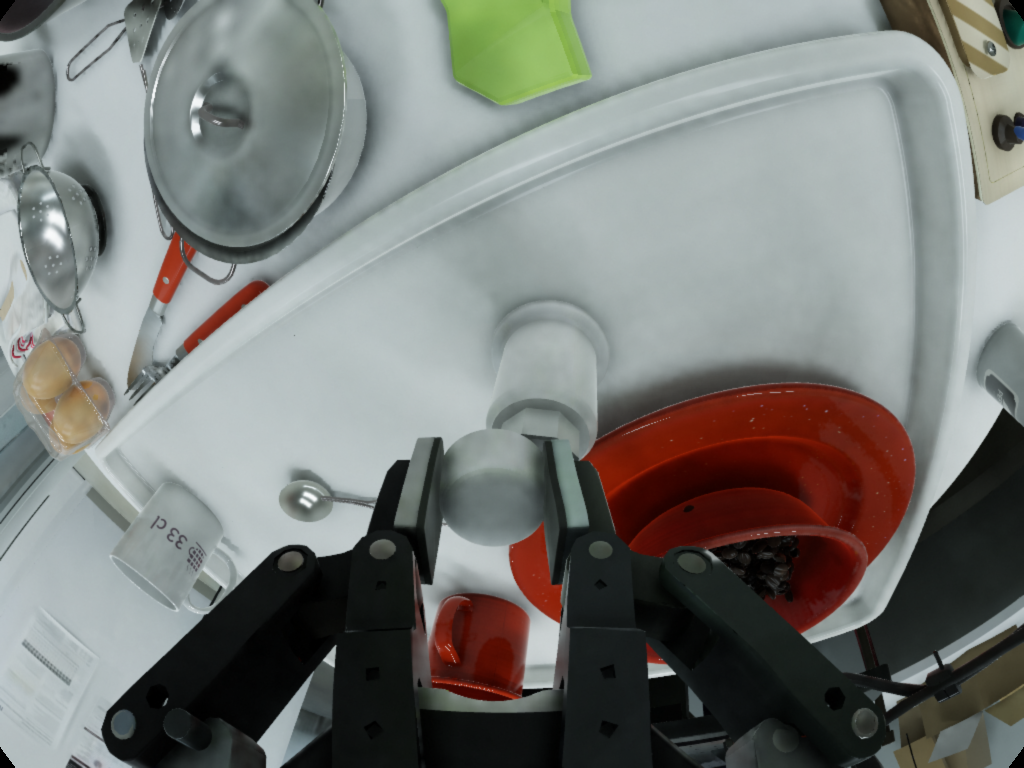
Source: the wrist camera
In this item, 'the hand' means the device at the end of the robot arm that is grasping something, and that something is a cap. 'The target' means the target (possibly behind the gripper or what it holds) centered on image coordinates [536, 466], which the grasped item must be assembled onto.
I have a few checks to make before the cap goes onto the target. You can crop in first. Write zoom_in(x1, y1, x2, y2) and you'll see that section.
zoom_in(400, 380, 640, 620)
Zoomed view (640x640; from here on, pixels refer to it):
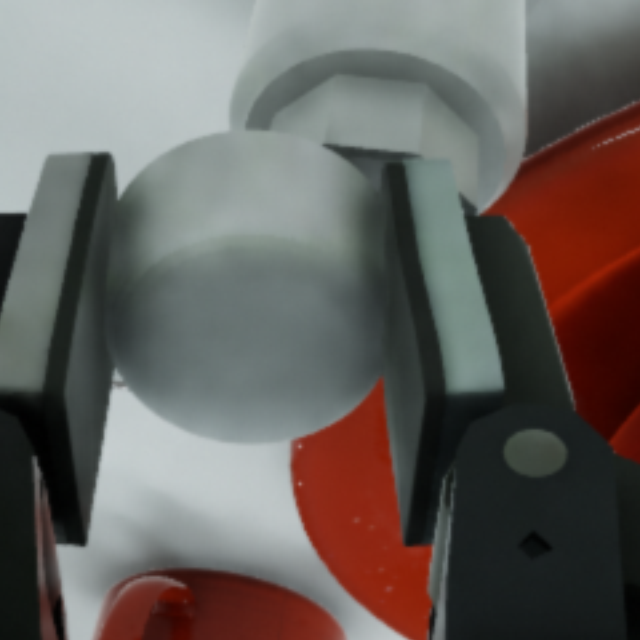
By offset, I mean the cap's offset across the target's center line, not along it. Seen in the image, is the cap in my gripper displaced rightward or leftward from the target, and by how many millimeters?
Leftward, 11.9 mm
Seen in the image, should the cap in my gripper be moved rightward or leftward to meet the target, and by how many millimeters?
Rightward, 11.9 mm
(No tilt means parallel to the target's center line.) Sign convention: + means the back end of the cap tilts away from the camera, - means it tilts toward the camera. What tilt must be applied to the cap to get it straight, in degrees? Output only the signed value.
+14
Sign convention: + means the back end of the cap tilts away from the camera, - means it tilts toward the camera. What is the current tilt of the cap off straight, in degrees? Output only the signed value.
-14
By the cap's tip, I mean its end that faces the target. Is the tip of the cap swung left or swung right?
It's swung left.
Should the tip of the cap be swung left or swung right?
It should be swung right.
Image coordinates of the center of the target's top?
(363, 229)
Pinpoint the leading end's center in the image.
(250, 258)
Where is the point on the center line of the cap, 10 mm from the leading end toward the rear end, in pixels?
(250, 311)
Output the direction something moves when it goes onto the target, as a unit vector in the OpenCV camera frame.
[0.13, -0.56, 0.82]
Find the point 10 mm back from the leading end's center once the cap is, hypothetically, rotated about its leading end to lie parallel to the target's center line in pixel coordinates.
(235, 326)
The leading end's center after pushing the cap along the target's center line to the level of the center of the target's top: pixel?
(259, 219)
